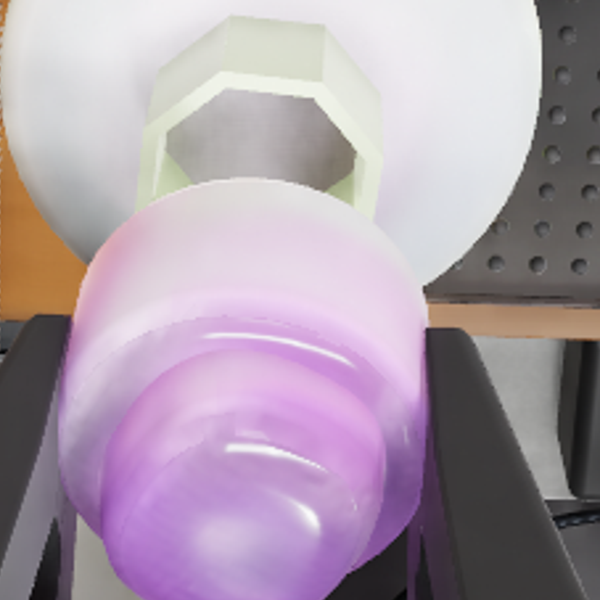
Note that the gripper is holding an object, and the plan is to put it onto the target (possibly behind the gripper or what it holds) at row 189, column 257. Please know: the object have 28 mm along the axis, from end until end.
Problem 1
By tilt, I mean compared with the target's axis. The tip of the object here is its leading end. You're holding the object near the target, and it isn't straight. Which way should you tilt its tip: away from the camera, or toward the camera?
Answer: away

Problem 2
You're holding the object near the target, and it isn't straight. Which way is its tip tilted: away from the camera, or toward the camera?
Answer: toward

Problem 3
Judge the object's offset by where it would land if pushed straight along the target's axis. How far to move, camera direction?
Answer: 2.6 mm toward the camera.

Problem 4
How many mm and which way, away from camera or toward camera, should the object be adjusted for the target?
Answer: 2.6 mm toward the camera.

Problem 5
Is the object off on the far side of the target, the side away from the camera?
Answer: Yes
